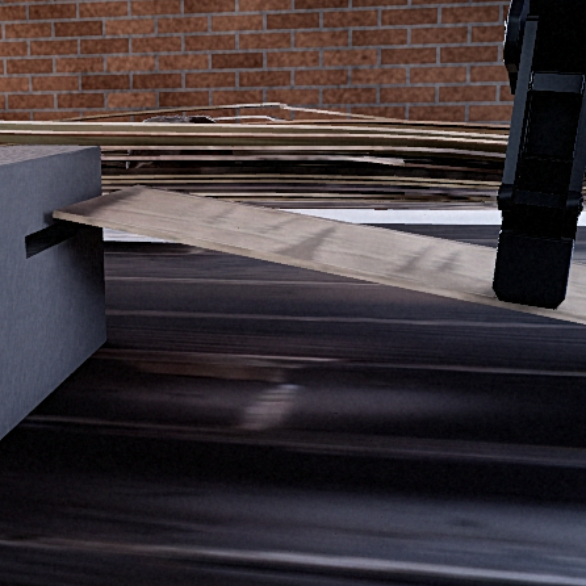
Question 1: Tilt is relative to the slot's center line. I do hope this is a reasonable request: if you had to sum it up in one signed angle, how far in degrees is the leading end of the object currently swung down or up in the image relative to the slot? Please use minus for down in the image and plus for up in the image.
+9°
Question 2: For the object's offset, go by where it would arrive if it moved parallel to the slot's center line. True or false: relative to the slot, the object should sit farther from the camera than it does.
False
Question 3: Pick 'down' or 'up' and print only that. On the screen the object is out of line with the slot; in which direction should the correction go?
down
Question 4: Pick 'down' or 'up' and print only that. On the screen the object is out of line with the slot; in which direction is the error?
up
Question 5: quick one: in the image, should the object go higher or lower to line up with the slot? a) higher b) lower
b
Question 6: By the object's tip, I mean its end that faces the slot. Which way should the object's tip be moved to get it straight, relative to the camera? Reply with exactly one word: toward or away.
toward
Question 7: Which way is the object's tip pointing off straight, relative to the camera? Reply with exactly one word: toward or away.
away
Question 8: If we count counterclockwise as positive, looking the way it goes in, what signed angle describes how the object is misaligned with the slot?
3°
